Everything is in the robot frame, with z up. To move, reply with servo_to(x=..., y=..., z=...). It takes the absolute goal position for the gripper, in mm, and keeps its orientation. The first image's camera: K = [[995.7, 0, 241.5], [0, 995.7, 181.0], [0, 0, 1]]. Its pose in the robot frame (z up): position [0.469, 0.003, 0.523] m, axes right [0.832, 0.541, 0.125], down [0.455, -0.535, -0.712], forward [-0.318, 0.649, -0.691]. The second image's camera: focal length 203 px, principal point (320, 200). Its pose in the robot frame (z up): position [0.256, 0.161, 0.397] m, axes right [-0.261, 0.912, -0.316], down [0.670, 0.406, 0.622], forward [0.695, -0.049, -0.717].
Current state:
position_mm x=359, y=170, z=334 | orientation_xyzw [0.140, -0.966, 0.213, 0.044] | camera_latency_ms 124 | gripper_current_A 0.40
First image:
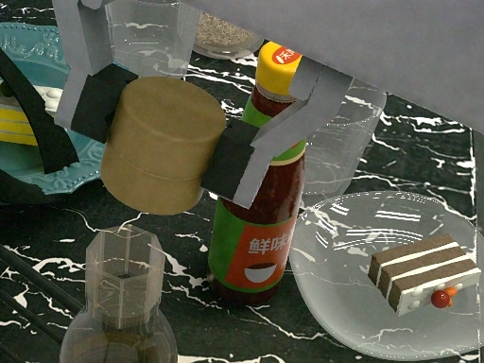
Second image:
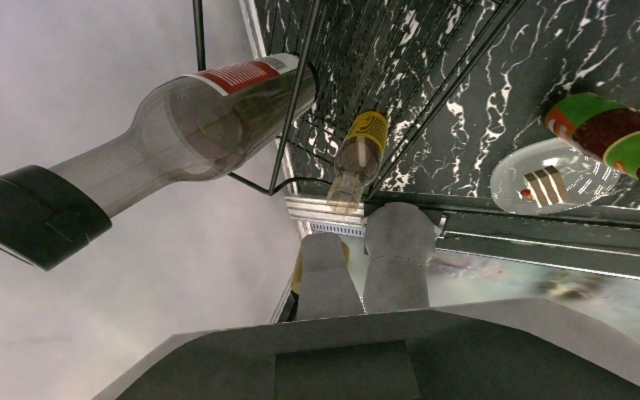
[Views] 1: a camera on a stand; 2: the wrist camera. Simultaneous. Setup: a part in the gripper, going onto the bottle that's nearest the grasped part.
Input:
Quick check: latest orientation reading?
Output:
[0.140, -0.966, 0.213, 0.044]

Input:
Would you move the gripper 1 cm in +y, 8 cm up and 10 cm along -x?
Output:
servo_to(x=259, y=180, z=414)
